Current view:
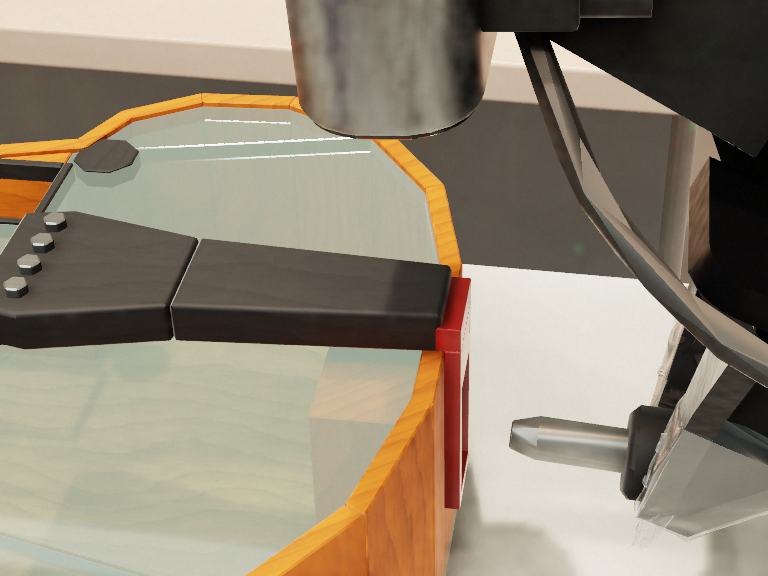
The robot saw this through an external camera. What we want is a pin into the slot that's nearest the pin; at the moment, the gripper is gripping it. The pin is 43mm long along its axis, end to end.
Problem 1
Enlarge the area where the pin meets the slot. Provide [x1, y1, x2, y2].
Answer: [350, 246, 680, 576]
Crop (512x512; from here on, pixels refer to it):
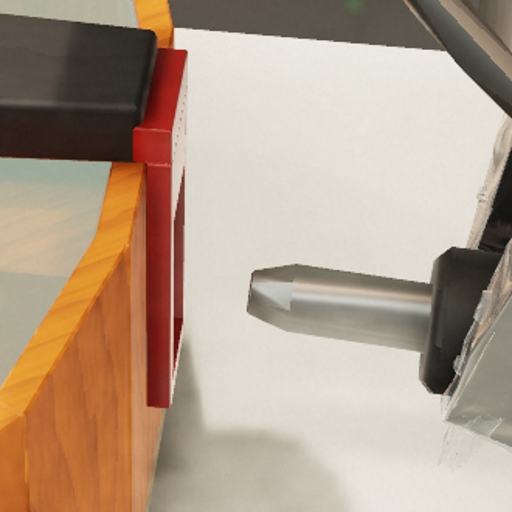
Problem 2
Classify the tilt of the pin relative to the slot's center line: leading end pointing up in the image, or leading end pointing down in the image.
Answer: Up
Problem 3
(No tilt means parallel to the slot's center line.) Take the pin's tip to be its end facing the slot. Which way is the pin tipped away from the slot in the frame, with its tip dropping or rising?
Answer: rising
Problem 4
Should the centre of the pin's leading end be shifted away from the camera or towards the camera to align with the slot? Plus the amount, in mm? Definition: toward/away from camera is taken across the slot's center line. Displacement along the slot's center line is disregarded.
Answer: Unclear from this view: somewhere between 3.0 mm away and 15.0 mm away. A closer look or another angle would help.
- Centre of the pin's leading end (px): (249, 291)
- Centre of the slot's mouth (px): (177, 271)
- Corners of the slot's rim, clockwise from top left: (183, 166), (181, 317), (172, 374), (174, 221)
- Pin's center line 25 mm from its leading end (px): (461, 323)
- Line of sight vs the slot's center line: 86°
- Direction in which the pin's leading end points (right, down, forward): [-0.98, -0.14, 0.11]
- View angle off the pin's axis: 89°
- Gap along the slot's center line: 9.1 mm
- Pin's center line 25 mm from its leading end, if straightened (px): (463, 310)
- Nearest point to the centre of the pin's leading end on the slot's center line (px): (252, 278)
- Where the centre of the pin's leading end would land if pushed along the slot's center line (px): (172, 285)
